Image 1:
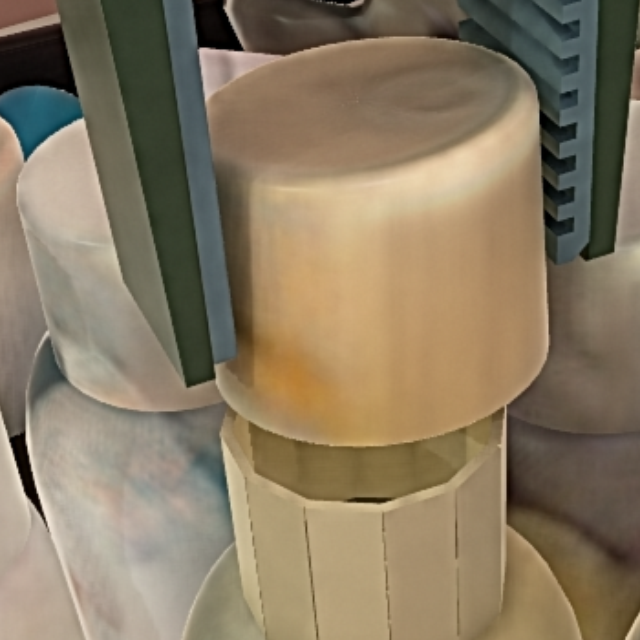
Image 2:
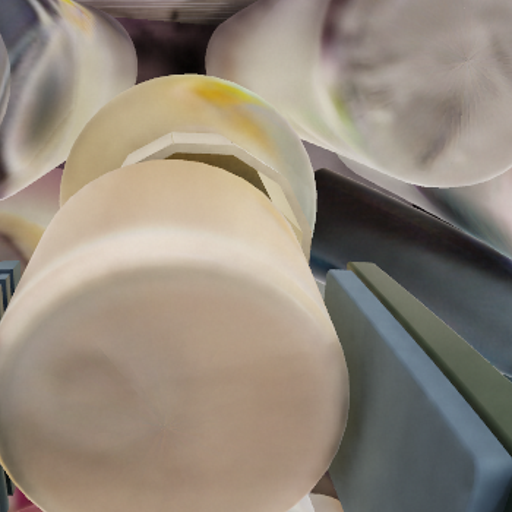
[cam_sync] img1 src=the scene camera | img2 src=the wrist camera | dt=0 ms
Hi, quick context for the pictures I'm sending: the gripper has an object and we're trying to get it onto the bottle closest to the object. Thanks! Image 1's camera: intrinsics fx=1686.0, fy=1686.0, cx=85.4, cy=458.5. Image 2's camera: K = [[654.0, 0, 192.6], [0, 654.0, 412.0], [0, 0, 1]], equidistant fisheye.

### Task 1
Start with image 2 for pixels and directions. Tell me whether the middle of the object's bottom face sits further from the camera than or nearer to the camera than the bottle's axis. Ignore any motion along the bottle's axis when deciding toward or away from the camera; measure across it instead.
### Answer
Further
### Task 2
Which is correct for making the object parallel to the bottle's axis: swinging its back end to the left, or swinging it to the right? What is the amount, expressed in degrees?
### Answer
1° right
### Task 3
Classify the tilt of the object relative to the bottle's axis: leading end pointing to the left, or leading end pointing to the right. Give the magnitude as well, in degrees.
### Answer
1° right
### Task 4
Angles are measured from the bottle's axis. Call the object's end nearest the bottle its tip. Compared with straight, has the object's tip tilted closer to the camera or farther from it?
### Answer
Closer to the camera.
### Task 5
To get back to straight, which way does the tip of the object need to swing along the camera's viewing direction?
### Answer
Away from the camera
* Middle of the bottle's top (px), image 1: (361, 414)
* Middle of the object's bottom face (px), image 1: (378, 353)
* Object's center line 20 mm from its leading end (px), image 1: (362, 205)
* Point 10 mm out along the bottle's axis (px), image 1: (357, 349)
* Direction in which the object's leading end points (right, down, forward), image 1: [0.19, 0.81, 0.56]
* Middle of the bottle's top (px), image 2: (199, 255)
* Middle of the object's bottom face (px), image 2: (169, 293)
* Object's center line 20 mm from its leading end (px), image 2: (170, 364)
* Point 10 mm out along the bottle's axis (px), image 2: (203, 273)
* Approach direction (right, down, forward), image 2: [-0.04, -0.46, 0.88]
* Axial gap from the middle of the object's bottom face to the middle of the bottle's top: 4.3 mm
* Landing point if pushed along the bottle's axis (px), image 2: (169, 285)
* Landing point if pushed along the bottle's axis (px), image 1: (380, 381)
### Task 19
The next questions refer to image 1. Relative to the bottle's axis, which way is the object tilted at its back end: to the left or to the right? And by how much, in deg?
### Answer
2° left
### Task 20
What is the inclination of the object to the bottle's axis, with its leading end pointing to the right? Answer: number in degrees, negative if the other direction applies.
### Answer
2
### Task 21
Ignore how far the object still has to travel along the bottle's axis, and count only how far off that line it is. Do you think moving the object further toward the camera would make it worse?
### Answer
No
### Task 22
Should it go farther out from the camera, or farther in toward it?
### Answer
Farther in toward the camera, 6.0 mm.
